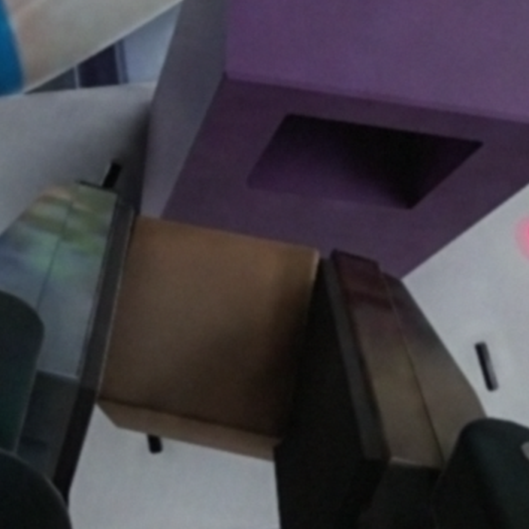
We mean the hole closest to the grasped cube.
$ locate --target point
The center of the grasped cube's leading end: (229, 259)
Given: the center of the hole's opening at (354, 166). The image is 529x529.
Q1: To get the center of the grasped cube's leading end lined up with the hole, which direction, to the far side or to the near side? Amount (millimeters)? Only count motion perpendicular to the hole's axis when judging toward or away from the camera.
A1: 4.9 mm to the near side
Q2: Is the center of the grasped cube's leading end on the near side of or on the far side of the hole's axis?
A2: far side
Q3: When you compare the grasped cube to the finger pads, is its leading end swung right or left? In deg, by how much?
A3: 0°
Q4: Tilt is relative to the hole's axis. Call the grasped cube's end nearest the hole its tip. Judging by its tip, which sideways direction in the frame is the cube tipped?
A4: Right
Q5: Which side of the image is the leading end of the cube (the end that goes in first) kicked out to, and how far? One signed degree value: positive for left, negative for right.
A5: -9°
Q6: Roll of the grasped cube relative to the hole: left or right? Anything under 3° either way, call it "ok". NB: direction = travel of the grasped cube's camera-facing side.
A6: left
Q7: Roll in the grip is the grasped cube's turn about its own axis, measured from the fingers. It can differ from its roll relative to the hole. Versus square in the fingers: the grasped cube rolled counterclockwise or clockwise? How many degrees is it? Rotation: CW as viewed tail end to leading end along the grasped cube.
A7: 14° counterclockwise
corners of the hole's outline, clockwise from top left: (287, 113), (485, 142), (410, 209), (241, 187)
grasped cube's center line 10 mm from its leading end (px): (210, 345)
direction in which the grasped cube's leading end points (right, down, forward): [0.22, -0.91, 0.36]
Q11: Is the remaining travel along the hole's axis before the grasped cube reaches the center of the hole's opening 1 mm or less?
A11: no
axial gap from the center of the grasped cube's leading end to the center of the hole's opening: 9.8 mm
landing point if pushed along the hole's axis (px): (234, 178)
